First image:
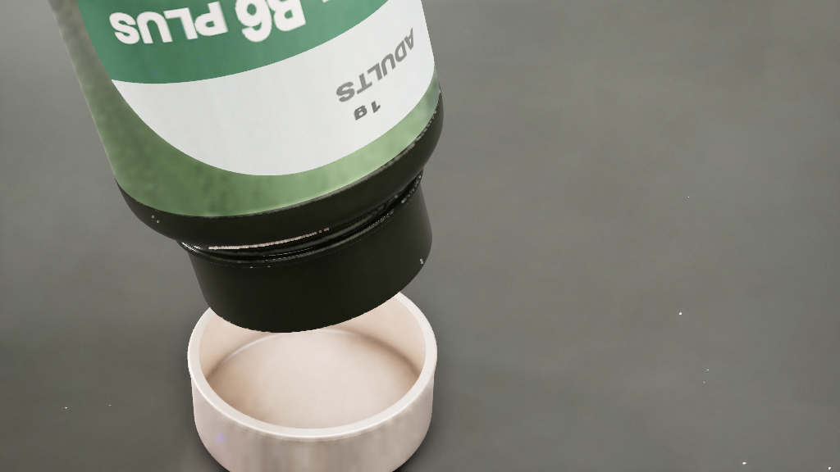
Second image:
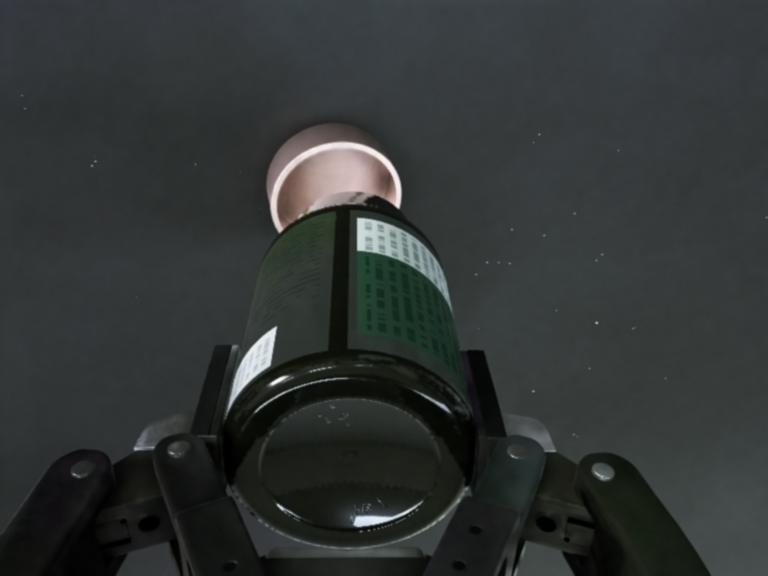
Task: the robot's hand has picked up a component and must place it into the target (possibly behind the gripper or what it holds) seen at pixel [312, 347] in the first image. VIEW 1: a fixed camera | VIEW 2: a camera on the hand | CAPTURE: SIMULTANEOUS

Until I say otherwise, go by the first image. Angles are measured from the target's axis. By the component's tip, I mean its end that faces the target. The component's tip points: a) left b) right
b
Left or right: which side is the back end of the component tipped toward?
Left
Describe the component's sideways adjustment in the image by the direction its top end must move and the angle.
Right, 13°
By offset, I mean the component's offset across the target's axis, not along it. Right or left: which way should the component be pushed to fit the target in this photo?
It should be pushed to the left.
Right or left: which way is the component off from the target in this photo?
It's off to the right.
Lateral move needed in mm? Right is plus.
-1.0 mm
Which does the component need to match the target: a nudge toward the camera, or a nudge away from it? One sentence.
It needs a nudge away from the camera.
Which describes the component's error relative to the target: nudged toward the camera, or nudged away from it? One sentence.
It's nudged toward the camera.
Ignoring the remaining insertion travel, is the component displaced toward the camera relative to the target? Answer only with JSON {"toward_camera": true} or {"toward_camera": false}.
{"toward_camera": true}
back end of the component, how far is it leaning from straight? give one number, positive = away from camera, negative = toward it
+5°
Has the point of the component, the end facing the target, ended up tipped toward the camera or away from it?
Toward the camera
